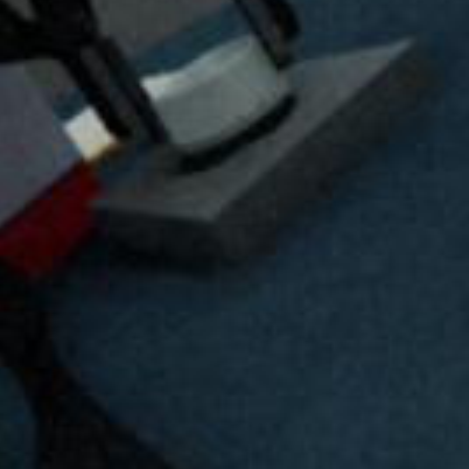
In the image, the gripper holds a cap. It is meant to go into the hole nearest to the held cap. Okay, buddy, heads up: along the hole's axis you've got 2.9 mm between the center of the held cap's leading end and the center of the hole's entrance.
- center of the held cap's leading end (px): x=234, y=117
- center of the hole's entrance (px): x=237, y=132
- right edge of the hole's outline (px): x=297, y=95
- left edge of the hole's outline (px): x=176, y=170
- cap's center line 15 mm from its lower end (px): x=209, y=78
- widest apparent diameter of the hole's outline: 141 px
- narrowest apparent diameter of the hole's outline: 37 px
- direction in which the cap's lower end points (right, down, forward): [0.51, 0.83, 0.23]
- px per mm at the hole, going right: 3.2
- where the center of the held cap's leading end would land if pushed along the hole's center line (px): x=239, y=124
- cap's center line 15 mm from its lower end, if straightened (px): x=210, y=78

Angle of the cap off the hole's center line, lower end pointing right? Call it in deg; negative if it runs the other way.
1

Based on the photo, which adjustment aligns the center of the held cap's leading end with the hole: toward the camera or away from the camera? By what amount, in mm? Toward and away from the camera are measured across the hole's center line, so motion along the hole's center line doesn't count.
Can't tell exactly from this view: somewhere between 19 mm toward and 1 mm toward. A closer look or another angle would help.

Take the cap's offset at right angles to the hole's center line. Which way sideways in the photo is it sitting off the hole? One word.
right

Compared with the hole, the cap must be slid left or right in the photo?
Left
